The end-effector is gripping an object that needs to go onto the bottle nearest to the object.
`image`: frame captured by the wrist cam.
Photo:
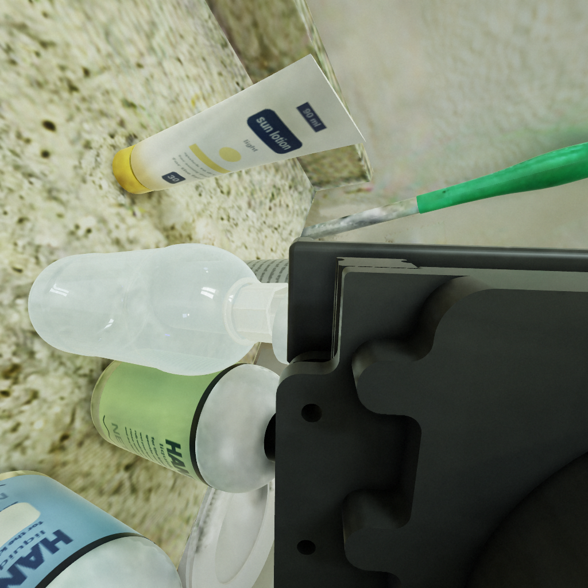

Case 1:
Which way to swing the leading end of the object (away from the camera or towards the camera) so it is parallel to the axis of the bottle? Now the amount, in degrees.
6° away
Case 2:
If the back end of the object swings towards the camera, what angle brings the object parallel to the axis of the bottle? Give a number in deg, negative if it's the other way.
6
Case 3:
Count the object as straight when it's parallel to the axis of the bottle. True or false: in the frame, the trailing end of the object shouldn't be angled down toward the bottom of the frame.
True
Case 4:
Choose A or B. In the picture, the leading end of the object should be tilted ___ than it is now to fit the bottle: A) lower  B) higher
A
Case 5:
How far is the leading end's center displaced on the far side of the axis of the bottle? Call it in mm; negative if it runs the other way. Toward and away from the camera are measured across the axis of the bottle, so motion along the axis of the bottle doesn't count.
-1
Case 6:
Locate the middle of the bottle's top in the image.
[284, 313]
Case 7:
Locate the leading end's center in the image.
[292, 325]
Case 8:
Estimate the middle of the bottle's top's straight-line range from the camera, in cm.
13.8 cm
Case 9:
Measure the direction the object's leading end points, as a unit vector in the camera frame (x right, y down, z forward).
[-0.87, -0.14, 0.47]
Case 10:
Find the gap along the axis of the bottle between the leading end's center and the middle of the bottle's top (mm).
4
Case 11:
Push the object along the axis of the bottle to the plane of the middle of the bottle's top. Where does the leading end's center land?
[282, 324]
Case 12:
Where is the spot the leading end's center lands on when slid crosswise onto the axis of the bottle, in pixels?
[294, 313]
